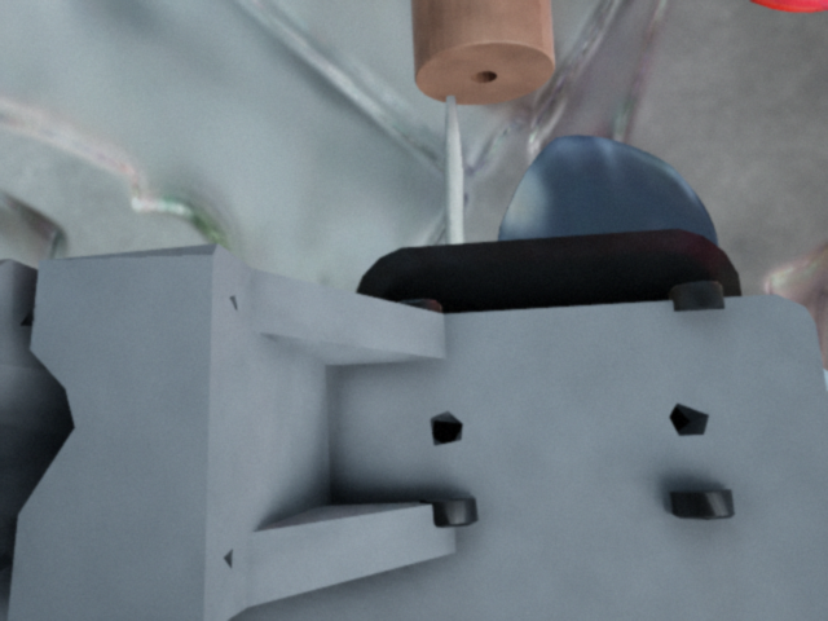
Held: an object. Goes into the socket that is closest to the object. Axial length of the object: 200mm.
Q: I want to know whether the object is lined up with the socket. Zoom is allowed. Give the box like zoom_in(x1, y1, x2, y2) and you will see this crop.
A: zoom_in(360, 70, 520, 230)
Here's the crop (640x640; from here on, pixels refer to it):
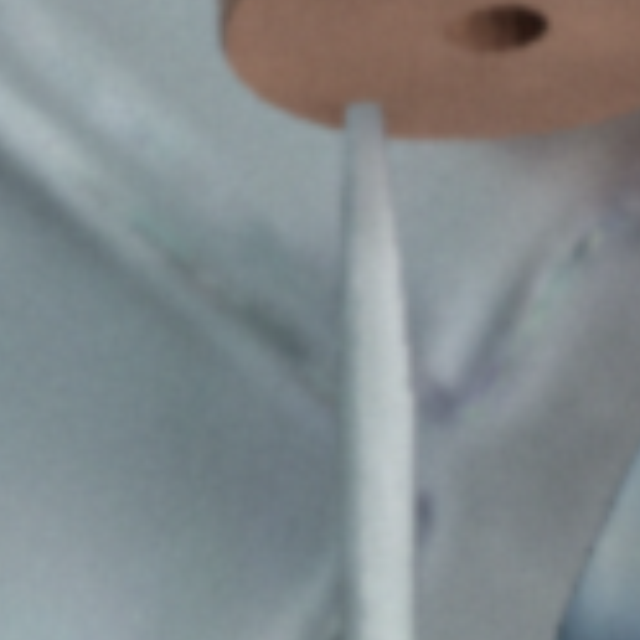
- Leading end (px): [364, 110]
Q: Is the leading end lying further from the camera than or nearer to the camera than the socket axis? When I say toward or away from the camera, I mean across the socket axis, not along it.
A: Further
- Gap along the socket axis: 3.1 mm
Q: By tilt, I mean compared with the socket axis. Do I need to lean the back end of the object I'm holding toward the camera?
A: No.
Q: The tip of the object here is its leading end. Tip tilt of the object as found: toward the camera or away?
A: As found, the tip is tilted 4° away from the camera.
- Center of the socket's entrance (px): [496, 29]
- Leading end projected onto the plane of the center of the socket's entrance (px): [362, 71]
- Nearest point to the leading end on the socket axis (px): [498, 69]
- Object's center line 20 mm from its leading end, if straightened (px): [377, 367]
